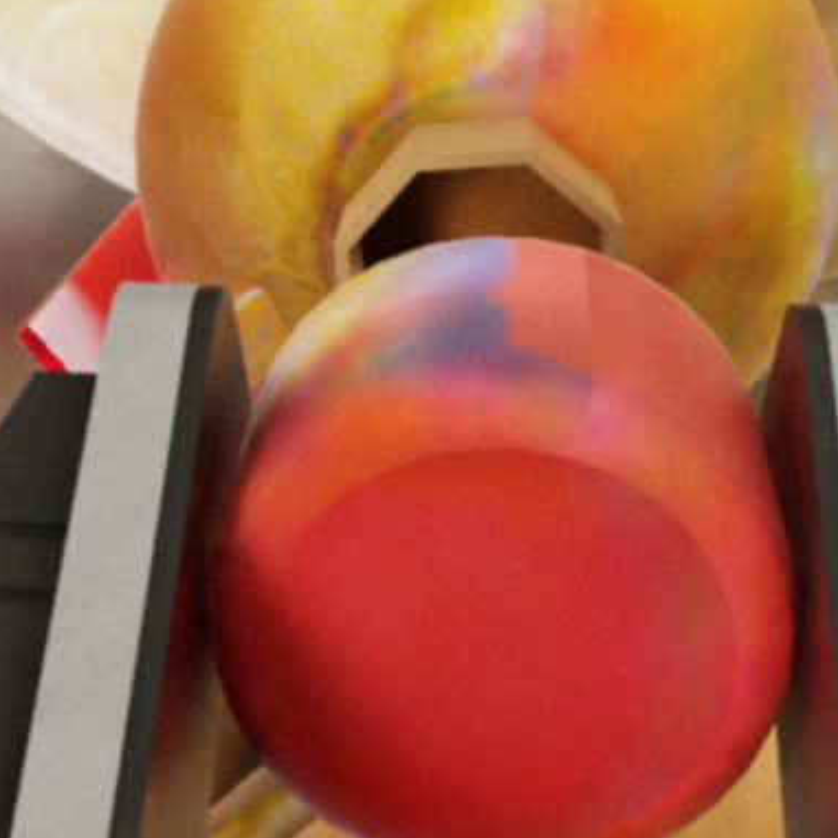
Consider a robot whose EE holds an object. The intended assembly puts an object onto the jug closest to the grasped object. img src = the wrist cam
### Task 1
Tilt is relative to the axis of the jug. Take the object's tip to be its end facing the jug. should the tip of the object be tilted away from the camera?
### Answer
yes

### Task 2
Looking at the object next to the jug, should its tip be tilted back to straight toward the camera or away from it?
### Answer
Its tip should be tilted back away from the camera.

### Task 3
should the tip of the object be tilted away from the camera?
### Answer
yes

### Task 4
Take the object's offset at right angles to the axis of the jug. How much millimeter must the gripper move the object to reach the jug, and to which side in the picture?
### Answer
2 mm to the left

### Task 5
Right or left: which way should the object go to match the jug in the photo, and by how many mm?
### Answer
Left, 2 mm

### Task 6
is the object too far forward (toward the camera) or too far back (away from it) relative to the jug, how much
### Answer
too far forward, 2 mm

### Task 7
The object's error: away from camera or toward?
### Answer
Toward the camera.
